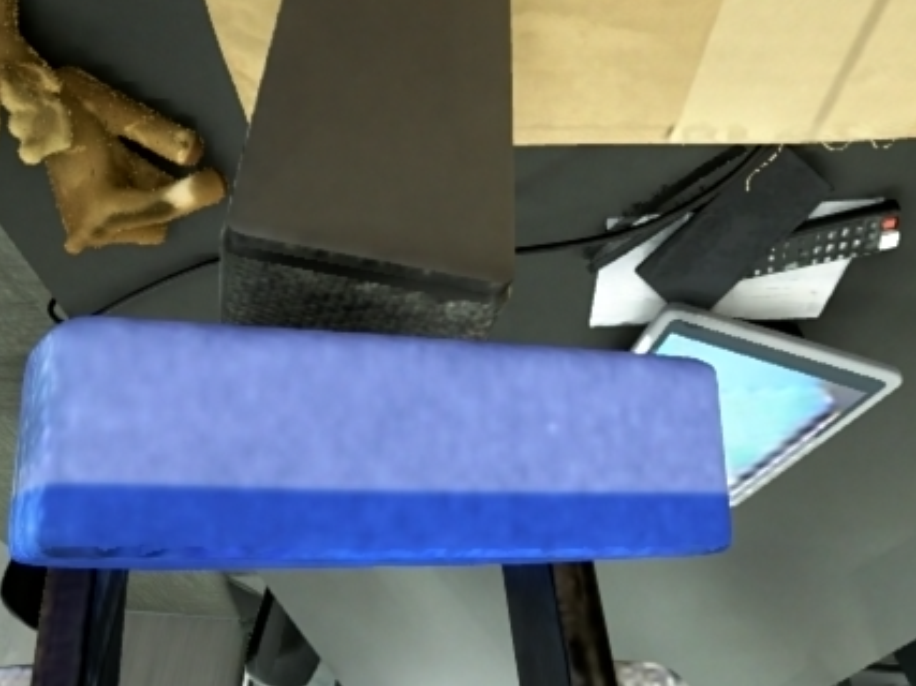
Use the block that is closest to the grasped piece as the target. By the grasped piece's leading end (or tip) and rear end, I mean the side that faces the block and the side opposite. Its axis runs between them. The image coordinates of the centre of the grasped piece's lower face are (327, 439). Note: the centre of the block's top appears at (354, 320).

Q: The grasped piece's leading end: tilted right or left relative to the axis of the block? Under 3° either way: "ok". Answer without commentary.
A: Left
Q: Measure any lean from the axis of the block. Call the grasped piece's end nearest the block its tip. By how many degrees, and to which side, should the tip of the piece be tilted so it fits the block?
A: 7.3° to the right
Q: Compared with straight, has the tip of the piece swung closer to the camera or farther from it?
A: closer
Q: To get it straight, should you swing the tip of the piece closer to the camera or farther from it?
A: farther
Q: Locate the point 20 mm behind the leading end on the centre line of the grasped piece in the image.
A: (327, 564)
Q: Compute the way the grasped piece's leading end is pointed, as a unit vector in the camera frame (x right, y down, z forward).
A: [0.00, -0.98, 0.21]
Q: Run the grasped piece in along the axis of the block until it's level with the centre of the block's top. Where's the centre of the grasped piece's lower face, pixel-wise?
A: (343, 320)
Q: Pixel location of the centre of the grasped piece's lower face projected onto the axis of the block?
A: (340, 440)
